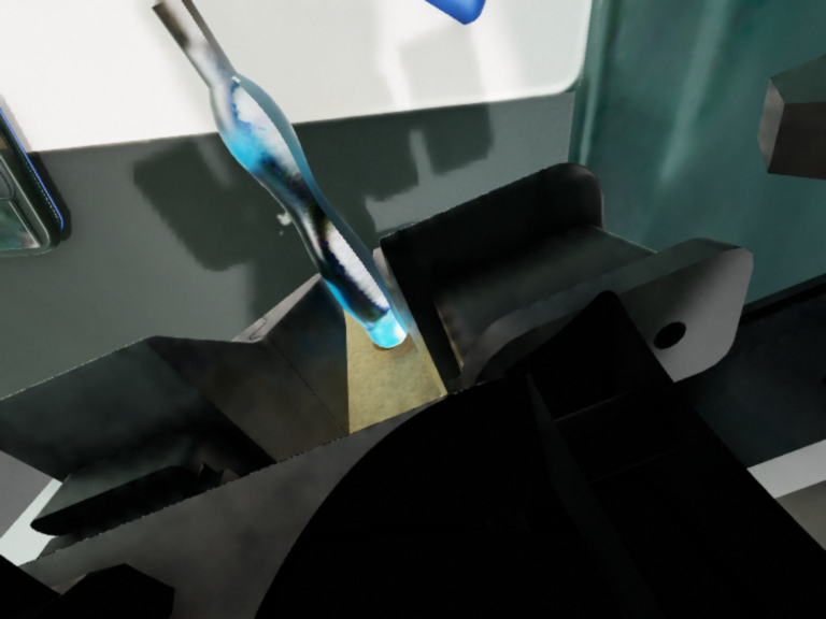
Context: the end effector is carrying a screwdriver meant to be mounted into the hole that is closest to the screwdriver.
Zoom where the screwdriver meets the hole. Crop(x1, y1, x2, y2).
crop(290, 170, 490, 370)
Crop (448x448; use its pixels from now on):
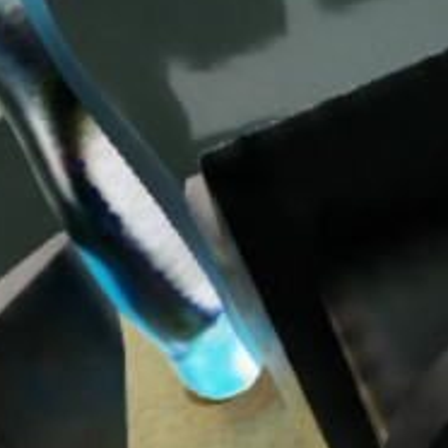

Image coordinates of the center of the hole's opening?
(223, 376)

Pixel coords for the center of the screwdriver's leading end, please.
(229, 368)

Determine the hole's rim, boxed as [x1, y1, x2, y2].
[183, 348, 262, 406]

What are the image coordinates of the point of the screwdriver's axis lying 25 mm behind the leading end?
(179, 293)

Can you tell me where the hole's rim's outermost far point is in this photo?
(213, 356)

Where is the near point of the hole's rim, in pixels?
(234, 398)

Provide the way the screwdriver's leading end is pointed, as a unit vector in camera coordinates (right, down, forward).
[0.28, 0.56, 0.78]

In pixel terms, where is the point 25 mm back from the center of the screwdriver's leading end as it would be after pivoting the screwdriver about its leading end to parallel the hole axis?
(174, 262)

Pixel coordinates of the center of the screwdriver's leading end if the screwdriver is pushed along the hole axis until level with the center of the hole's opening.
(241, 393)

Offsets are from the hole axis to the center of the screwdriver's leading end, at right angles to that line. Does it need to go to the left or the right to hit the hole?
left

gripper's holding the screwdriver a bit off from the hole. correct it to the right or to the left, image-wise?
to the left

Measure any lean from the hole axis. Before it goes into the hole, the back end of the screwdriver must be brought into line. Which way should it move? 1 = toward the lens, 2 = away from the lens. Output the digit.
2

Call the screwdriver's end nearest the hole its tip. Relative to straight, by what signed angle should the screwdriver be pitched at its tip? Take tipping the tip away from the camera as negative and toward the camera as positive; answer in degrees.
+20.9°

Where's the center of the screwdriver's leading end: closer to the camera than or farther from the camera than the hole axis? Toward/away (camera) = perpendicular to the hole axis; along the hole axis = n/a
Closer

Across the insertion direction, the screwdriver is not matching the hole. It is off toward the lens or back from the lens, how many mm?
Toward the lens, 9 mm.
